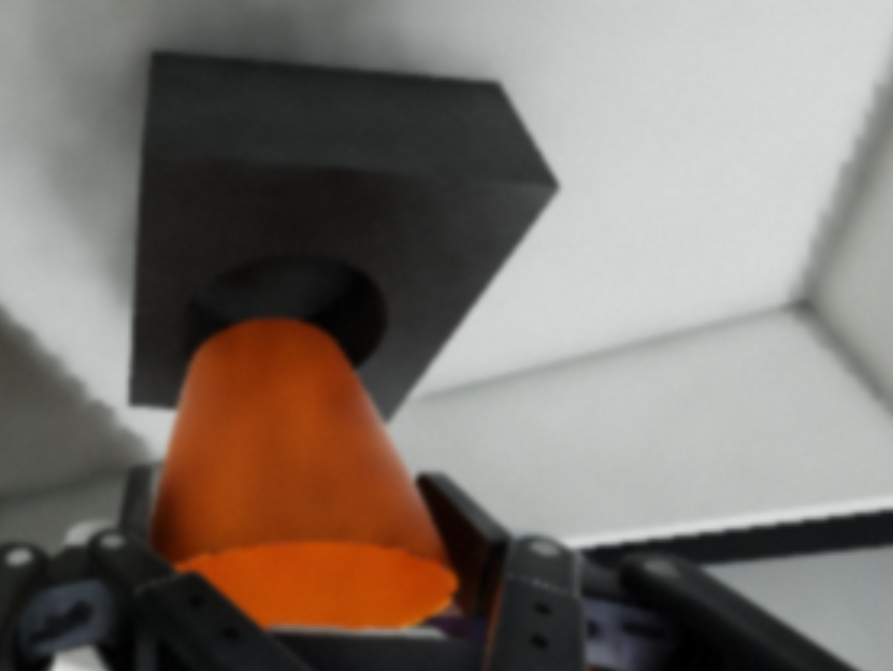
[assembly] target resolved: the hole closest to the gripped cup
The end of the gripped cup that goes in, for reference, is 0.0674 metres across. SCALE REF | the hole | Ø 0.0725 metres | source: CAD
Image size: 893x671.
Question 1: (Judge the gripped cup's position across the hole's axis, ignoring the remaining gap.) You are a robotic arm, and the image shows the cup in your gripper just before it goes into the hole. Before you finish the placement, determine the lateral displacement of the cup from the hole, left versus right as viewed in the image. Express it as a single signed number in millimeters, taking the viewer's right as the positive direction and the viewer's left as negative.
-6.6 mm
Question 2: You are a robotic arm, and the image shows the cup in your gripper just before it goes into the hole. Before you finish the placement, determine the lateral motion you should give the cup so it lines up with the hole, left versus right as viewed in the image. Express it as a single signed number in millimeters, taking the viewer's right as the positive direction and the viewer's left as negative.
+6.6 mm
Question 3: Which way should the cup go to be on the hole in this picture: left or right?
right
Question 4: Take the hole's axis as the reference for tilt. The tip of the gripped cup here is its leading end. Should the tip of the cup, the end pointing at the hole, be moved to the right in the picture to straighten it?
Yes
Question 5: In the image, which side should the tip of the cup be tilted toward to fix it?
Right
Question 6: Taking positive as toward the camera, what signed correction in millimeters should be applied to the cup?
-3.8 mm
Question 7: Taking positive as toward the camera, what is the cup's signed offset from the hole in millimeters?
+3.8 mm
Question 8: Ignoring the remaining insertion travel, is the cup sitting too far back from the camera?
No.
